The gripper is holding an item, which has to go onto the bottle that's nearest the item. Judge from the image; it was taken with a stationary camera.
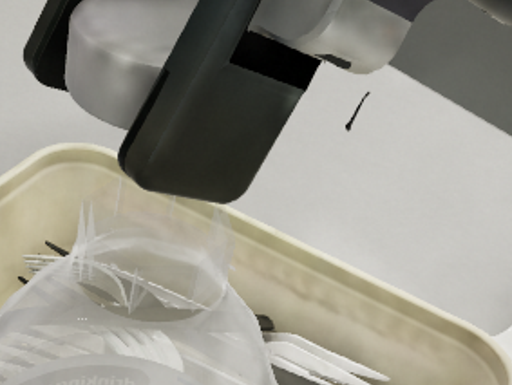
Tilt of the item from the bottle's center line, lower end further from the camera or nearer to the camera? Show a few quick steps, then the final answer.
Lower end at [157, 91]
10 mm back along its center line: [166, 35]
If it were straight, that would be at [167, 37]
The difference has a component of 1.7 px further from the camera
At about 3.02 px/mm, that's 1.7 / 3.02 = 0.6 mm
Its top leans asin(0.6 / 10) = 3° that way, so its lower end points nearer to the camera
So: Nearer
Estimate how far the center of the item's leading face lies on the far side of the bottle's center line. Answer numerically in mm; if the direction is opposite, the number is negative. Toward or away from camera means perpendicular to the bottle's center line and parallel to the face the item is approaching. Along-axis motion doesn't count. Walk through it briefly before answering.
Lower end at [157, 91], bottle at [159, 220]
Gap along the axis ≈ 12.3 mm
Pushed straight on, it lands at [147, 152]
Its miss has a component of 64.4 px further from the camera
Scale that way ≈ 3.8 px/mm
Offset = 64.4 / 3.8 = 16.9 mm
So: 16.9
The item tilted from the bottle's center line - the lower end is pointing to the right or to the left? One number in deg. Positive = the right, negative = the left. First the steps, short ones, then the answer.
Lower end at [157, 91]
10 mm back along its center line: [166, 35]
If it were straight, that would be at [167, 37]
The difference has a component of 1.5 px to the left
At about 6.5 px/mm, that's 1.5 / 6.5 = 0.2 mm
Its top leans asin(0.2 / 10) = 1° that way, so its lower end points to the right
So: 1
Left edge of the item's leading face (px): [65, 76]
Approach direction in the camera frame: [-0.21, 0.82, 0.54]
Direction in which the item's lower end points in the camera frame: [-0.19, 0.85, 0.49]
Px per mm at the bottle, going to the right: 6.6
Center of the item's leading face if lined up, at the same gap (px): [171, 156]
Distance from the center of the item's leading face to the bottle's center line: 17.4 mm
